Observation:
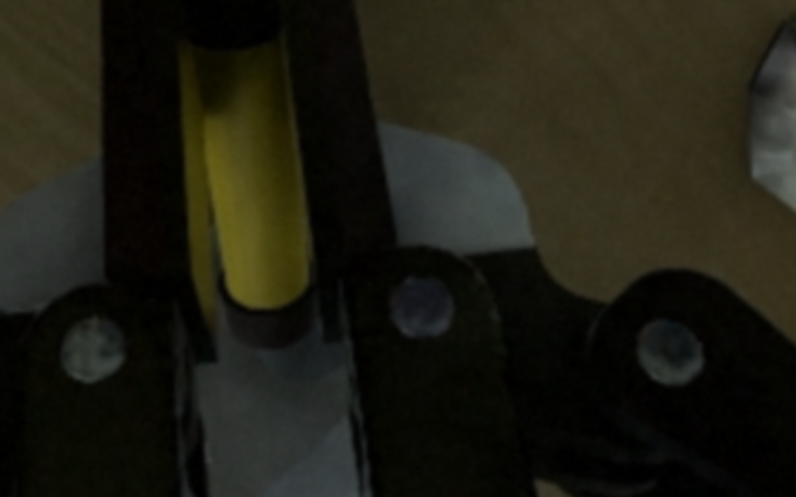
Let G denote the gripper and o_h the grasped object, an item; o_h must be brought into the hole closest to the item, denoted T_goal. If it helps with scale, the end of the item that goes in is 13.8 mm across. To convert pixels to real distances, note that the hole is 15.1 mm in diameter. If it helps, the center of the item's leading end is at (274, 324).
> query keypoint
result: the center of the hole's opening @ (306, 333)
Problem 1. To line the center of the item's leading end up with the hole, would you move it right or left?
Right
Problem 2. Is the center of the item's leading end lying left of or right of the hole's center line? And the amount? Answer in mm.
4.0 mm left
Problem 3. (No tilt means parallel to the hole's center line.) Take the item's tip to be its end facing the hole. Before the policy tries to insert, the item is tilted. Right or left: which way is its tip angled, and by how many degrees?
Left, 6.2 degrees
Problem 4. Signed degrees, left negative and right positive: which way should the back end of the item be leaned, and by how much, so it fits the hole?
-6.2°
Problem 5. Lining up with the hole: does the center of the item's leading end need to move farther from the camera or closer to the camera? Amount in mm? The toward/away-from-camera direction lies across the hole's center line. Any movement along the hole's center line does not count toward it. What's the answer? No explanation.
1.3 mm farther
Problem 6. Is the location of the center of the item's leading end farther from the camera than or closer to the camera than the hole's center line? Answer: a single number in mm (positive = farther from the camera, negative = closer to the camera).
-1.3
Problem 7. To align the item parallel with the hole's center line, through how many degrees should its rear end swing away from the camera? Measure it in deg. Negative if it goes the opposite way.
-11.4
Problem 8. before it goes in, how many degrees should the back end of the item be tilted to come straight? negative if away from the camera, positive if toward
+11.4°
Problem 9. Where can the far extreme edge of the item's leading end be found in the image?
(265, 294)
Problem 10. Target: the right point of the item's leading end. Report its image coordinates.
(315, 315)
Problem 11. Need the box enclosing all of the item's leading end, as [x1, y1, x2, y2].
[231, 293, 316, 357]
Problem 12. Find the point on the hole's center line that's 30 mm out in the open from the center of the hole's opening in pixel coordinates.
(275, 215)
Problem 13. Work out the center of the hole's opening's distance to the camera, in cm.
15.8 cm
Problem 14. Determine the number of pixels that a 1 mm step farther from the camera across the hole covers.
6.0
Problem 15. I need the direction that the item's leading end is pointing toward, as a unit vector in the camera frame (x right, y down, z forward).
[0.05, 0.78, 0.63]
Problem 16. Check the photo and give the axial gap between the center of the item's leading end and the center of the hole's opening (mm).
7.2
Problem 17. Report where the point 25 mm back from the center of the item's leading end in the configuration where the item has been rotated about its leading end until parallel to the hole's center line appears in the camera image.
(242, 222)
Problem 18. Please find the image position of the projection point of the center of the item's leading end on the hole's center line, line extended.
(299, 308)
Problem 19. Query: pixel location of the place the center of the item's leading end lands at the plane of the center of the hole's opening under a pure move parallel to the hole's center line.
(281, 349)
